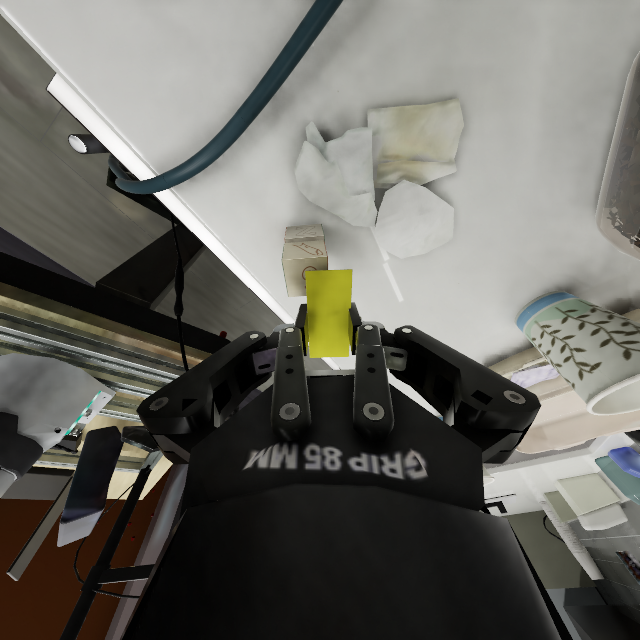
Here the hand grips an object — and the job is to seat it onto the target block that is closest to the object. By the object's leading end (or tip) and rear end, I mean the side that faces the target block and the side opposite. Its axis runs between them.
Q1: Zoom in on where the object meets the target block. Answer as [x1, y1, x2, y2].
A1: [250, 250, 390, 390]
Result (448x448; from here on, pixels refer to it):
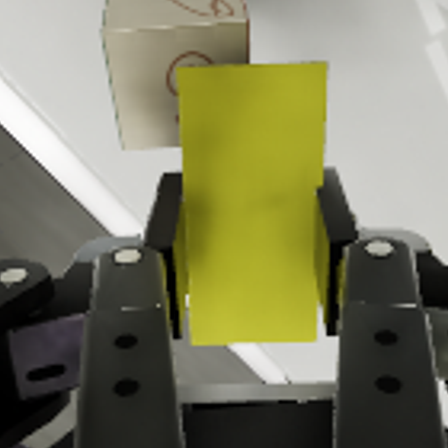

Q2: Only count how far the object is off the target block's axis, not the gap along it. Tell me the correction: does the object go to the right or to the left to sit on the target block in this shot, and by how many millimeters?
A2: To the left, 13 millimeters

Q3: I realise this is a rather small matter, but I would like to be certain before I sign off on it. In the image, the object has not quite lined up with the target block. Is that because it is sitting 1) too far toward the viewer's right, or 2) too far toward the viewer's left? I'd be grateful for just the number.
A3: 1

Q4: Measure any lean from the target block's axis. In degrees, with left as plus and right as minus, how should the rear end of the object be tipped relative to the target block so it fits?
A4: -4°

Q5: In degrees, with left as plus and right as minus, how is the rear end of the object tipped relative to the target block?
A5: +4°

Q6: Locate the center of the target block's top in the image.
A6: [181, 90]

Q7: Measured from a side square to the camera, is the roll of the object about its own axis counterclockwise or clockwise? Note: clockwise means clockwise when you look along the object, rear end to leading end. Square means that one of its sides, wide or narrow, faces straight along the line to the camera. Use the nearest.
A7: Clockwise

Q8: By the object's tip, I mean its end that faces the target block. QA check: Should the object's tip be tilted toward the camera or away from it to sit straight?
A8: The tip should be tilted 6° away from the camera.

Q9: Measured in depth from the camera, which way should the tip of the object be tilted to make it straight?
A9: Away from the camera

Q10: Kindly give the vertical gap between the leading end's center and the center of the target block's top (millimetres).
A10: 7 mm

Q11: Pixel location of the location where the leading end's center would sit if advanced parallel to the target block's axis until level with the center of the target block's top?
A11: [248, 158]

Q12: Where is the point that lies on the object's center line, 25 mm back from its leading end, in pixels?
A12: [256, 260]

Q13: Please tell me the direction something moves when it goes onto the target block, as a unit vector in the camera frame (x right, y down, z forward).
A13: [-0.07, -0.65, 0.76]

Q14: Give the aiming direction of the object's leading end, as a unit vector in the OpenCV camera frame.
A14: [-0.01, -0.74, 0.68]

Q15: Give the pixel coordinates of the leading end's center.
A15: [251, 176]

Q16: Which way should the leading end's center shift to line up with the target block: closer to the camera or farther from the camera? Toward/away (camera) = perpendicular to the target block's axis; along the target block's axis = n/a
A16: Closer

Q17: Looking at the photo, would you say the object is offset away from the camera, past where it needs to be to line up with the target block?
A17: Yes

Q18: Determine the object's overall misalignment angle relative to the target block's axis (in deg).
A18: 7°
